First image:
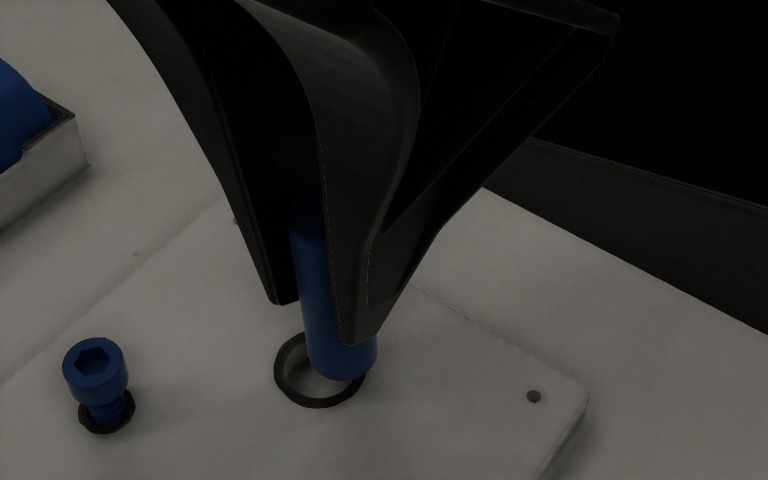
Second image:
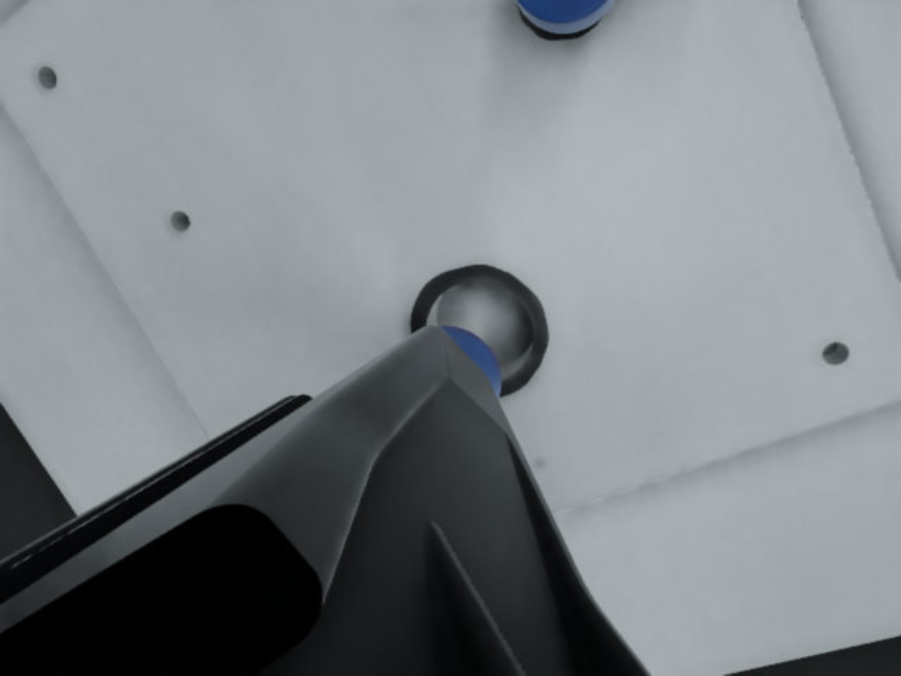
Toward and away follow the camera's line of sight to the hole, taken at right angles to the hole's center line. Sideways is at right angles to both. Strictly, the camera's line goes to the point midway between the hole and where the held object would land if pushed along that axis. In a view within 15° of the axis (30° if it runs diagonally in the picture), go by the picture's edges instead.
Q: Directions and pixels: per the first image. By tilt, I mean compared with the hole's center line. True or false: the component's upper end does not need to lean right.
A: false
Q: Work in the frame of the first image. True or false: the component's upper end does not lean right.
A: true
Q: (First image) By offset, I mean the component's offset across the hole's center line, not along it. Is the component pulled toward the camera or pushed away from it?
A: pulled
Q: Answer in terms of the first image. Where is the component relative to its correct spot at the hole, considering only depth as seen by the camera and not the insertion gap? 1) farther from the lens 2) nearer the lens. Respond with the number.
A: 2
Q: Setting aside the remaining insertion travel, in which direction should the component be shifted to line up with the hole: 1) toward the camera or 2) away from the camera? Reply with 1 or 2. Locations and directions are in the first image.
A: 2
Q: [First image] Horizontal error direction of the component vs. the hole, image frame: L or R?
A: R
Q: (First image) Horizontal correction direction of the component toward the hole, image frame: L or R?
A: L
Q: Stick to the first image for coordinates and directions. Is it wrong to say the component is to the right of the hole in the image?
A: No
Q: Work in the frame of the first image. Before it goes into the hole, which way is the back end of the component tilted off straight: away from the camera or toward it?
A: The back end is tilted 3° toward the camera.
